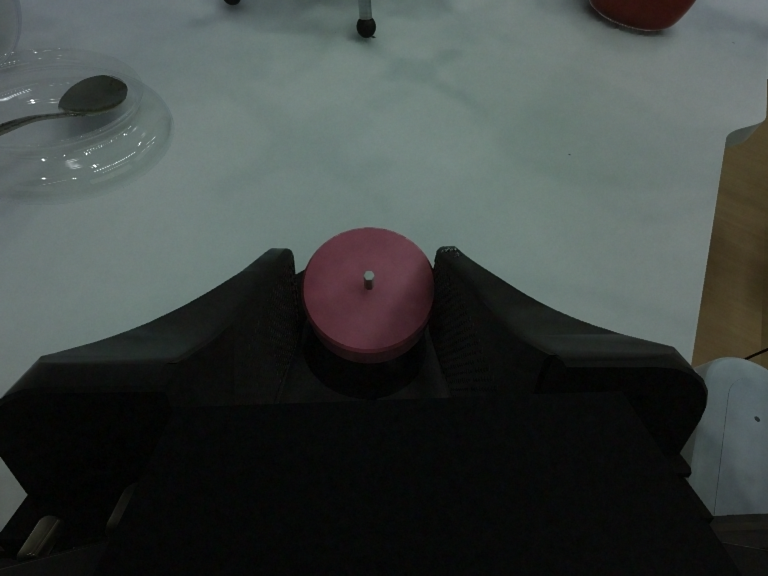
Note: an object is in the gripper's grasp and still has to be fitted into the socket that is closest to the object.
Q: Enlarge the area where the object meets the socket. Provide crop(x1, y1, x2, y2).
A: crop(220, 200, 490, 470)
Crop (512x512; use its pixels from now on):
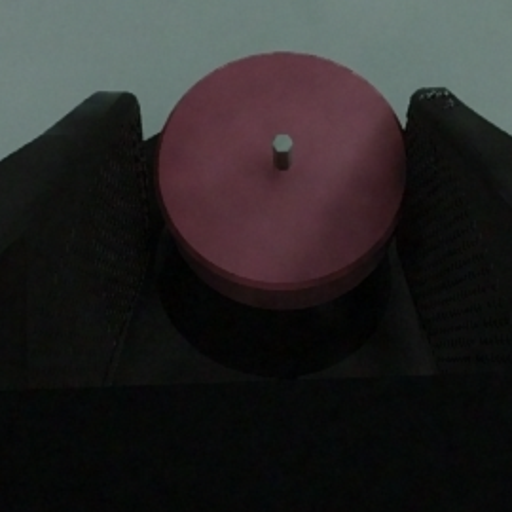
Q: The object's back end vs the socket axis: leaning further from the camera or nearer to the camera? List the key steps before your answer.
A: If it were straight, the object would be seen about 36° from end-on
It's seen about 20° from end-on
Its back end leans 36 - 20 = 16° nearer to the camera, so its leading end points further from the camera
Answer: nearer
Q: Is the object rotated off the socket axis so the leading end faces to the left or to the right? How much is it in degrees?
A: right, 4°
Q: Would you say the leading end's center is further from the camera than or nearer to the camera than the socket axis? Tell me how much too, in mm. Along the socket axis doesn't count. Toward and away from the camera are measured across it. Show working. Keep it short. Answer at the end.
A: Leading end at [283, 195], socket at [275, 264]
Gap along the axis ≈ 8.9 mm
Pushed straight in, it lands at [277, 226]
Its miss has a component of 38.0 px further from the camera
Scale that way ≈ 5.32 px/mm
Offset = 38.0 / 5.32 = 7.1 mm
Answer: further, 7.1 mm
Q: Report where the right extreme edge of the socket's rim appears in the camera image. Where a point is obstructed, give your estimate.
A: [391, 287]
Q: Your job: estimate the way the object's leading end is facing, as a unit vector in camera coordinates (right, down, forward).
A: [-0.02, 0.38, 0.93]
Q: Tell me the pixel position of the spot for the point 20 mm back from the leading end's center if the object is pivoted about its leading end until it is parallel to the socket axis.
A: [300, 110]
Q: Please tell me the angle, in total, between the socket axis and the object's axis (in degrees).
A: 16°
